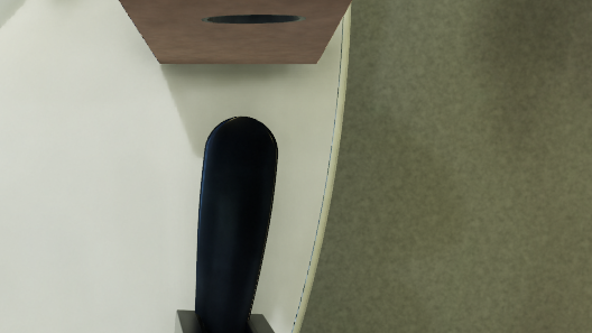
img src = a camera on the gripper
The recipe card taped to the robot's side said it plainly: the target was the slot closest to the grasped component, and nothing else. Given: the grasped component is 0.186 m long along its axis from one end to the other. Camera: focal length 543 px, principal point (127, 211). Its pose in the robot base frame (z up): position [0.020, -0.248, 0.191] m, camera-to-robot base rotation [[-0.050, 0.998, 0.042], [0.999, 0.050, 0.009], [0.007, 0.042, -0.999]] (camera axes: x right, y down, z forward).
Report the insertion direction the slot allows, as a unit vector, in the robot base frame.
[-1.00, 0.00, 0.00]

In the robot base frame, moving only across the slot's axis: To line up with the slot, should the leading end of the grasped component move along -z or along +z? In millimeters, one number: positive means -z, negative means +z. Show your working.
Move right ≈ 0.8 mm, along [0.00, 0.98, 0.21]
Move farther from the camera ≈ -10.6 mm, along [0.00, 0.21, -0.98]
z: 0.8 × 0.21 + -10.6 × -0.98 = 10.6 mm
=> -10.6

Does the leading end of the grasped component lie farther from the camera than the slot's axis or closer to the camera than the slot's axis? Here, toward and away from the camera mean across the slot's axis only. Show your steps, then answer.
Leading end at (243, 116), slot at (252, 19)
Gap along the axis ≈ 22.6 mm
Pushed straight in, it lands at (248, 31)
Its miss has a component of 12.4 px farther from the camera
Scale that way ≈ 1.18 px/mm
Offset = 12.4 / 1.18 = 10.5 mm
=> Farther

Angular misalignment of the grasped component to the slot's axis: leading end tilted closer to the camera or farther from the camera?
Closer

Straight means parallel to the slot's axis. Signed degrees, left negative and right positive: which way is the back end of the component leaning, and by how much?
-3°

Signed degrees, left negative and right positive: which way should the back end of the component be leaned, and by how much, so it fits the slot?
+3°

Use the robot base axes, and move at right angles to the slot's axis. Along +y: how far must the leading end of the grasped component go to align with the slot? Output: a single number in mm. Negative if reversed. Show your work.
Move right ≈ 0.8 mm, along [0.00, 0.98, 0.21]
Move farther from the camera ≈ -10.6 mm, along [0.00, 0.21, -0.98]
y: 0.8 × 0.98 + -10.6 × 0.21 = -1.4 mm
=> -1.4

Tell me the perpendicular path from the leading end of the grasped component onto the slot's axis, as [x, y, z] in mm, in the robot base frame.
[0.0, -1.4, 10.5]

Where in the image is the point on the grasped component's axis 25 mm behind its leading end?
(234, 206)

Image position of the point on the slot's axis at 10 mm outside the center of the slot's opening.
(250, 59)

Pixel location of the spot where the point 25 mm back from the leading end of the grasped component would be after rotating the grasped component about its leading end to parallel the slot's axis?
(238, 208)
